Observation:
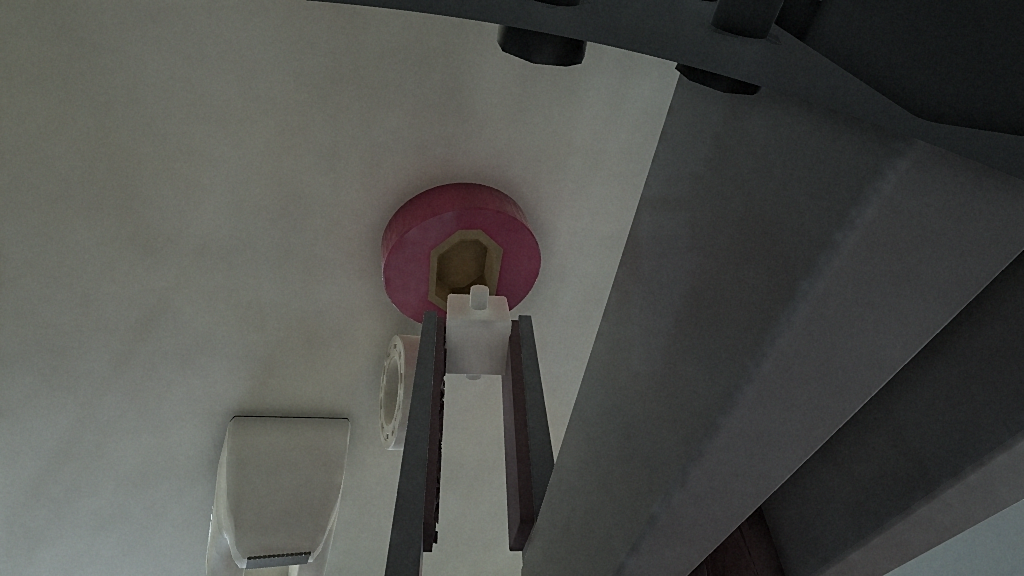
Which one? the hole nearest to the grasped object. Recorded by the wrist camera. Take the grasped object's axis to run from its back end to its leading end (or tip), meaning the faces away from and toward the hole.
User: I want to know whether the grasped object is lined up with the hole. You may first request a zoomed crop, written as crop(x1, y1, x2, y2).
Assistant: crop(370, 190, 610, 430)
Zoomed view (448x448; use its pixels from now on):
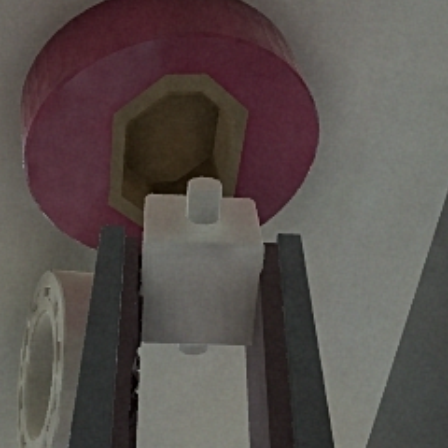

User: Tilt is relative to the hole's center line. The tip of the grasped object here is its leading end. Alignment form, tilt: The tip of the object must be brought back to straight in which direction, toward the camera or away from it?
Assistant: The tip must be brought back 21° toward the camera.

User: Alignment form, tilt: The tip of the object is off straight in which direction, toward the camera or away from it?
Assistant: The tip is off straight by 21° away from the camera.

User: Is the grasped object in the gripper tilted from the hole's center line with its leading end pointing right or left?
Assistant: right

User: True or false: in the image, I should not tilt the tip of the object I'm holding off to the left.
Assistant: False

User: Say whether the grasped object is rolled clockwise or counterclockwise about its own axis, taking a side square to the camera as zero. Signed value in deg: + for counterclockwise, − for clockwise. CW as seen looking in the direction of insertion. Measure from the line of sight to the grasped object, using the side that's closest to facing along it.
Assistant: -7

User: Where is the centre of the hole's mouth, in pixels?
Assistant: [177, 158]

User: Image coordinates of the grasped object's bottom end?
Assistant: [197, 242]

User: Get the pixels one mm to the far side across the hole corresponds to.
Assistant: 4.2

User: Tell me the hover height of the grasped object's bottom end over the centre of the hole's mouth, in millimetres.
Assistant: 20.4 mm

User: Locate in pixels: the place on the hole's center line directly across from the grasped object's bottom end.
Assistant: [197, 241]
